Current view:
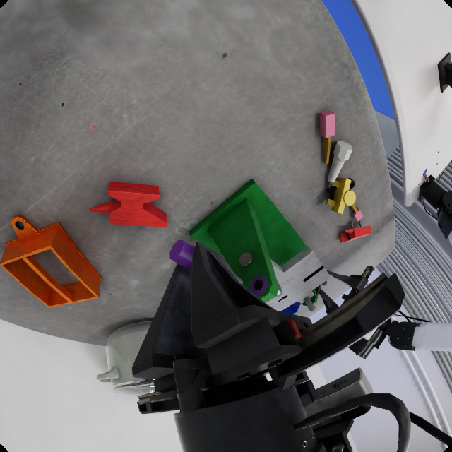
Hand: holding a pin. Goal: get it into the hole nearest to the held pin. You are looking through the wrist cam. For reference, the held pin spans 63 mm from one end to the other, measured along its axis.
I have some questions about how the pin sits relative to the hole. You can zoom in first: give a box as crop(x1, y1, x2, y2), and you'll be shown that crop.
crop(190, 230, 290, 330)
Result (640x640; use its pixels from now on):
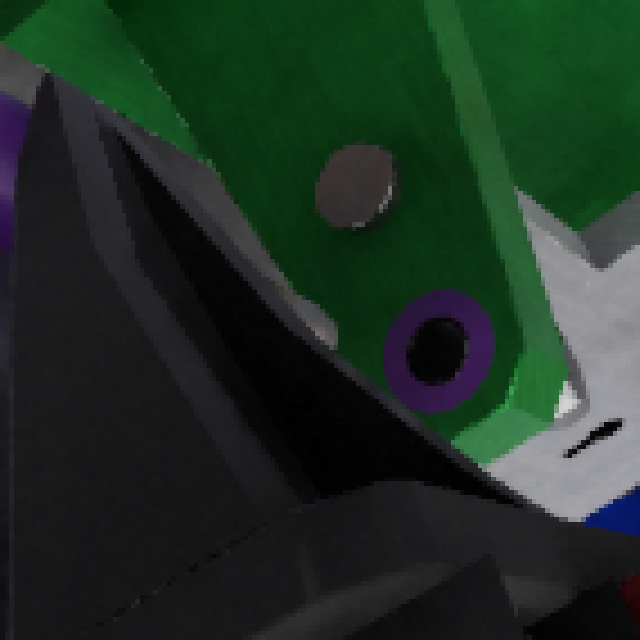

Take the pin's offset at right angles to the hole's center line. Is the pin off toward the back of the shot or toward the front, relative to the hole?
Toward the front

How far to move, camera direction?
3 mm away from the camera.

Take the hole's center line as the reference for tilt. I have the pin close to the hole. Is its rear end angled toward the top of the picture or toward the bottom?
Top

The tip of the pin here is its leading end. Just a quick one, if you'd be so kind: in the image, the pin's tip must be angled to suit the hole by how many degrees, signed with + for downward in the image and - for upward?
-2.1°

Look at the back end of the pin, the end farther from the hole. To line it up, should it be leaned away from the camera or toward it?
Toward it

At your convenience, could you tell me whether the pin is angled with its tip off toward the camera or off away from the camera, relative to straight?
Toward
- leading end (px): (320, 343)
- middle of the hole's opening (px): (437, 350)
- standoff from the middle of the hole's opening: 30 mm
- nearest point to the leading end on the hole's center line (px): (323, 296)
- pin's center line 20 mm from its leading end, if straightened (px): (223, 300)
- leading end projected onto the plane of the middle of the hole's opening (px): (436, 392)
